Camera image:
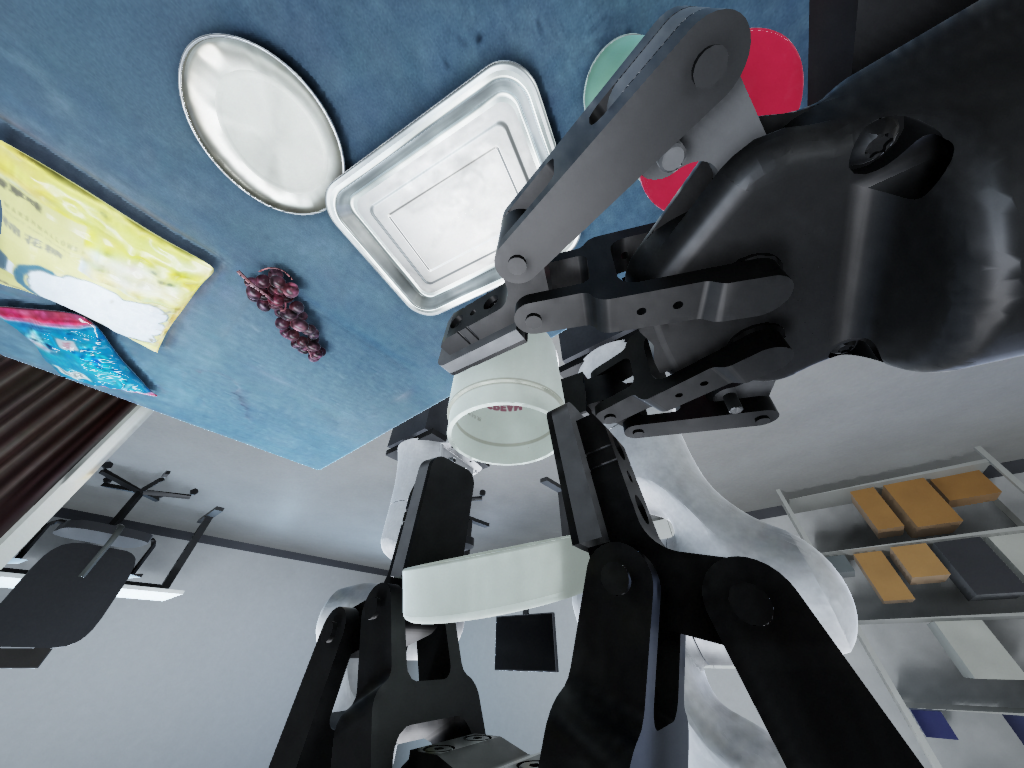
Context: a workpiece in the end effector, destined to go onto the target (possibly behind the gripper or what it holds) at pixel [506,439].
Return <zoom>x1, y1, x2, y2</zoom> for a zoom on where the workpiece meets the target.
<zoom>300, 290, 630, 620</zoom>
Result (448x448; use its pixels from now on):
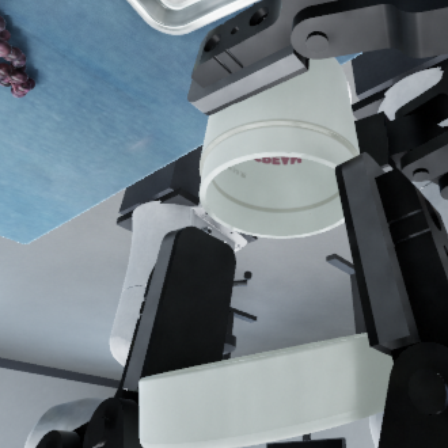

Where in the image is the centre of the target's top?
(280, 202)

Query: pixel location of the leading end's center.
(277, 351)

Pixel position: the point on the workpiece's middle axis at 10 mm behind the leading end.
(286, 408)

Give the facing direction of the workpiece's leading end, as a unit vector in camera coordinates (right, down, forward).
[-0.17, -0.88, 0.45]

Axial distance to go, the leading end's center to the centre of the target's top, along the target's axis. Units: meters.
0.0398 m

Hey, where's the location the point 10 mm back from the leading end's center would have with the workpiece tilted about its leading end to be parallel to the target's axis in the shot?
(276, 409)

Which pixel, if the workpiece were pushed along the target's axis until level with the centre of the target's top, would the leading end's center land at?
(280, 186)

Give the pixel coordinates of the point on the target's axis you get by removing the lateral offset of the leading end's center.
(277, 360)

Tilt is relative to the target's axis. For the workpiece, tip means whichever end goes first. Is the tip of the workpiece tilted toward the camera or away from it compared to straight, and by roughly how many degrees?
Toward the camera, 14.2°

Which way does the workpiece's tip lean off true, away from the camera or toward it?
Toward

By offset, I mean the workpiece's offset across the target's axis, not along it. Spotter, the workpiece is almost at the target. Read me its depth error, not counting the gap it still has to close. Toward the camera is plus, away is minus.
+8.1 mm

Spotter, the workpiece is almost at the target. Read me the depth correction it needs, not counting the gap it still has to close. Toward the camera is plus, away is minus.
-8.1 mm

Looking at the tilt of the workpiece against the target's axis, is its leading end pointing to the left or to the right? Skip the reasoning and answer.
Left

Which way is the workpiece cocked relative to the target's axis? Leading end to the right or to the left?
Left

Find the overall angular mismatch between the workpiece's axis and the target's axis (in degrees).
17.5
